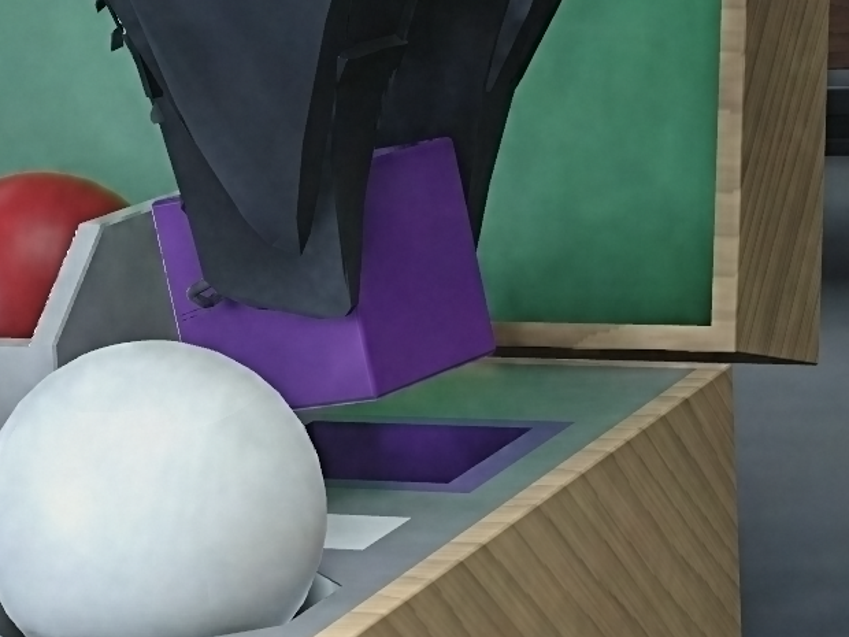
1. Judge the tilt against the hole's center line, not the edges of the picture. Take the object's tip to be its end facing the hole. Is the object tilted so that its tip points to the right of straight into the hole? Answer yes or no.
yes
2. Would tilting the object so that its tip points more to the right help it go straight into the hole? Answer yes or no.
no
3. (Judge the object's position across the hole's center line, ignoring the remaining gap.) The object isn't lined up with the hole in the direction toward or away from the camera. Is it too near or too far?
Too near
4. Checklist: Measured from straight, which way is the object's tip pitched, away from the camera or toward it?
The tip is pitched 5° toward the camera.
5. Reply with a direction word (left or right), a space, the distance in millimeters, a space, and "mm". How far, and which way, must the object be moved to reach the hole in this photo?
right 2.5 mm
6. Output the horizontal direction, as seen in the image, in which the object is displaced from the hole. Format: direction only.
left
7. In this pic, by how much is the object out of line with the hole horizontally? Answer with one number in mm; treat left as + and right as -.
+2.5 mm
